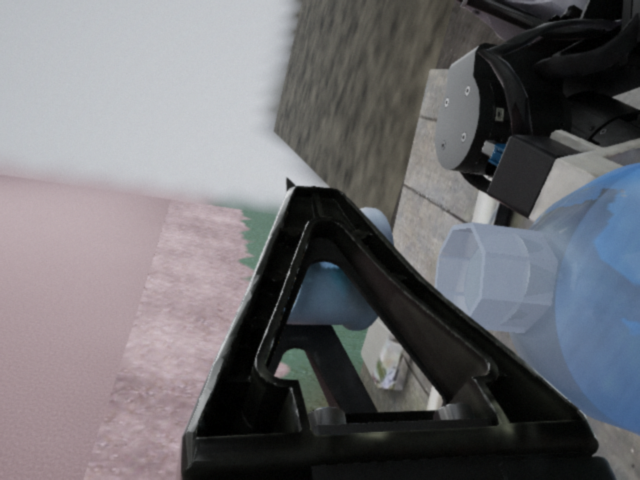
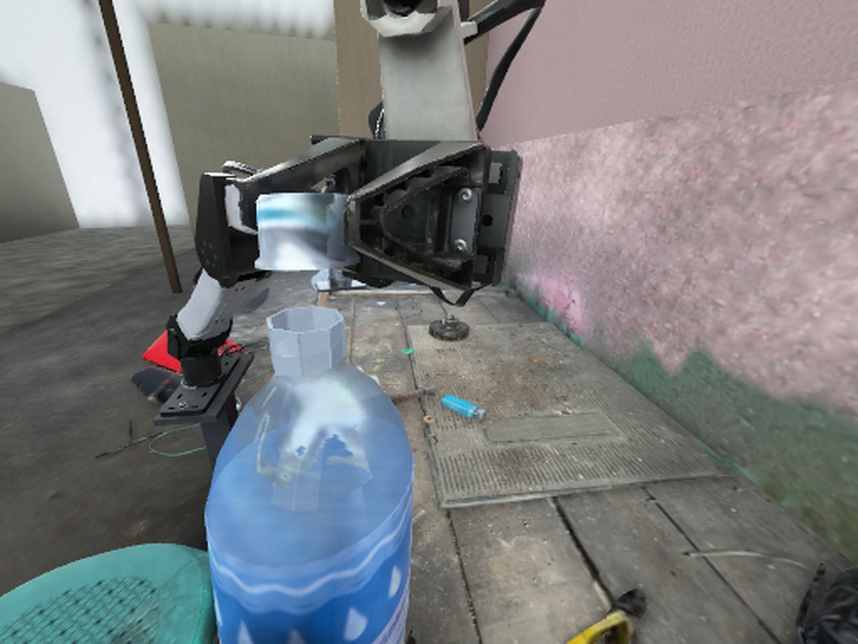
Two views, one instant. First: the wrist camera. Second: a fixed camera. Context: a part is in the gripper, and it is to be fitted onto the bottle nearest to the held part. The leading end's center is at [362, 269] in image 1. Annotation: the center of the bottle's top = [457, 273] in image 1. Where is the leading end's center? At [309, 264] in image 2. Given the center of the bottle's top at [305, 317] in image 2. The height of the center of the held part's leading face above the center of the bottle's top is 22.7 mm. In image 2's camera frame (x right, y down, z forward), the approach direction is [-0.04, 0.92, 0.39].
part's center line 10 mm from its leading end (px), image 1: [328, 264]
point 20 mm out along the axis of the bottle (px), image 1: [385, 264]
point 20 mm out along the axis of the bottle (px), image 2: [300, 265]
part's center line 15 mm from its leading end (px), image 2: [304, 217]
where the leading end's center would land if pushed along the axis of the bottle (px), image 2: [315, 326]
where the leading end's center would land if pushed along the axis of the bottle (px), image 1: [440, 279]

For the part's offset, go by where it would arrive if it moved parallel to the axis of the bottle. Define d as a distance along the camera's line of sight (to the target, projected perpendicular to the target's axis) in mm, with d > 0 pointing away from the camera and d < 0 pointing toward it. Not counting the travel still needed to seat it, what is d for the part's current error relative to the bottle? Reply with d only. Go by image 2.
-9

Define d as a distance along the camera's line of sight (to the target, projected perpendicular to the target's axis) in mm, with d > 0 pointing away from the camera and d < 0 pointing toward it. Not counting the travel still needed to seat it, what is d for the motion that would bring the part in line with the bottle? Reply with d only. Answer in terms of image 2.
9

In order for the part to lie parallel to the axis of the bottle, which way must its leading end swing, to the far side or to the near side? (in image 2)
far side

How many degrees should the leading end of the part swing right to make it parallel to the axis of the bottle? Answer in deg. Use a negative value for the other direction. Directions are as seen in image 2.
-1

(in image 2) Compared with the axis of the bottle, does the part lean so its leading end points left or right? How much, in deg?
1° right

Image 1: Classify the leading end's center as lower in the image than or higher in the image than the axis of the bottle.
lower
